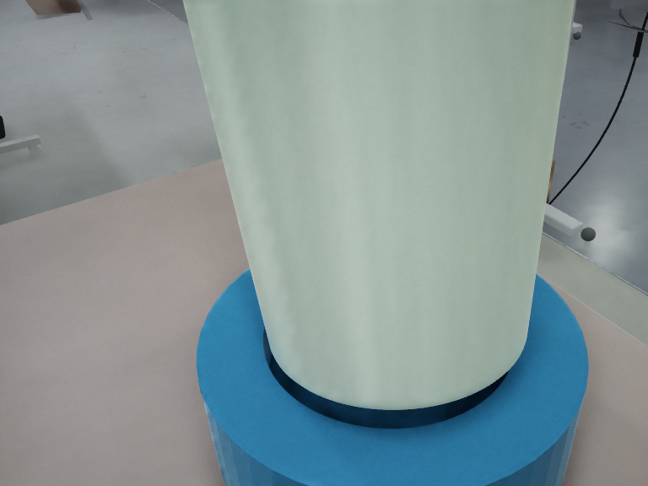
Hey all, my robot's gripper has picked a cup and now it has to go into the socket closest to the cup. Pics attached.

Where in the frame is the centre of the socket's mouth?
(386, 328)
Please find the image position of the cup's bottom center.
(396, 328)
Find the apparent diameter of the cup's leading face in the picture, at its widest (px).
253
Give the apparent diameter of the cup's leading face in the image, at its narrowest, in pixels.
146
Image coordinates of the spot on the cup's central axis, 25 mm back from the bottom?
(390, 244)
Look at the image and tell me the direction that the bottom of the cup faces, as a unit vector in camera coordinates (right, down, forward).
[0.11, 0.89, 0.44]
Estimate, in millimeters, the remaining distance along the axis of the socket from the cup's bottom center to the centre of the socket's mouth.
6.3 mm
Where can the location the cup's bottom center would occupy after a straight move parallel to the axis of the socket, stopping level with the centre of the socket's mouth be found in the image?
(395, 346)
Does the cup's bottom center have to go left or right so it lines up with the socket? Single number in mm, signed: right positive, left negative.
-2.6
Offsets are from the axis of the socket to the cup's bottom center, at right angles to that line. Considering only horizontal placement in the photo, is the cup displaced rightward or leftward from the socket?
It's displaced rightward.
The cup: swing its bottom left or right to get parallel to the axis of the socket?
Left
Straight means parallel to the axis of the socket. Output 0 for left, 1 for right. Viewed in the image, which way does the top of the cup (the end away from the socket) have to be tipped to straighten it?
1
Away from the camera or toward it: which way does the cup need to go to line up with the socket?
away
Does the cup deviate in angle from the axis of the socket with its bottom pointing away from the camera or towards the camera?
Towards
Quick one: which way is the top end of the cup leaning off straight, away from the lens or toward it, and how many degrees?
Away from the lens, 8°
